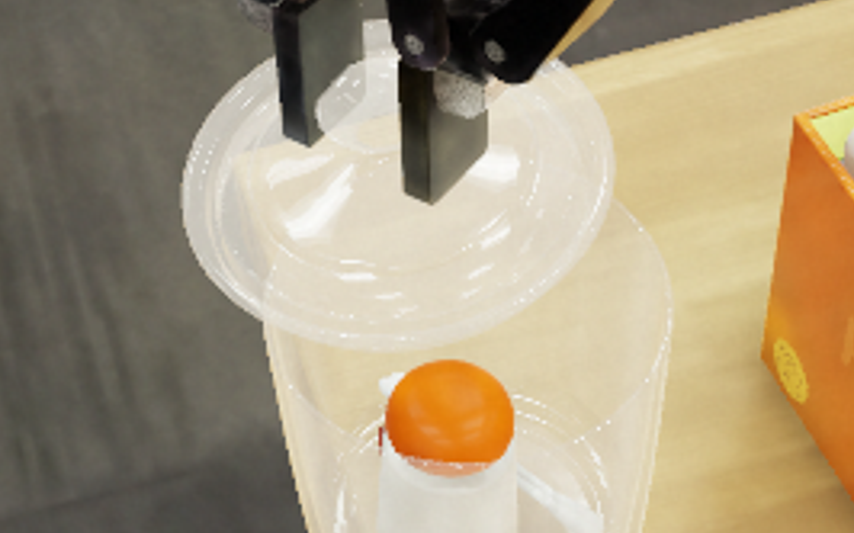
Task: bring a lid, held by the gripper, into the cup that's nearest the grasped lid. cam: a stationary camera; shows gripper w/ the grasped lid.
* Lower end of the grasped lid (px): [397, 201]
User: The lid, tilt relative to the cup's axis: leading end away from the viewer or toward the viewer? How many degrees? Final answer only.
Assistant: 1 degree away
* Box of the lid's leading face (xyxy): [212, 65, 591, 354]
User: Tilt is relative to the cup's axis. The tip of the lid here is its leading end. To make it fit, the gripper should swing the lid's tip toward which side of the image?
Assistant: Left
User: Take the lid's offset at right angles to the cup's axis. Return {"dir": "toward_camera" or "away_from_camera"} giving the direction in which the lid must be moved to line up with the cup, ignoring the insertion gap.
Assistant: {"dir": "toward_camera"}
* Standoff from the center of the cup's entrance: 0.0158 m
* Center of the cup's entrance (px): [463, 300]
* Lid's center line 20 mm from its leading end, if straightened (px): [393, 141]
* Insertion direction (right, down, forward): [0.18, 0.64, 0.74]
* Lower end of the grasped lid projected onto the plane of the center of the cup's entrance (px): [400, 247]
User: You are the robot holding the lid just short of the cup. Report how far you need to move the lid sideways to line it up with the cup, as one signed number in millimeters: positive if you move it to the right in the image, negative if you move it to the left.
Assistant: +13.2 mm
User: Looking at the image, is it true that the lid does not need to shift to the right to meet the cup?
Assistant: No
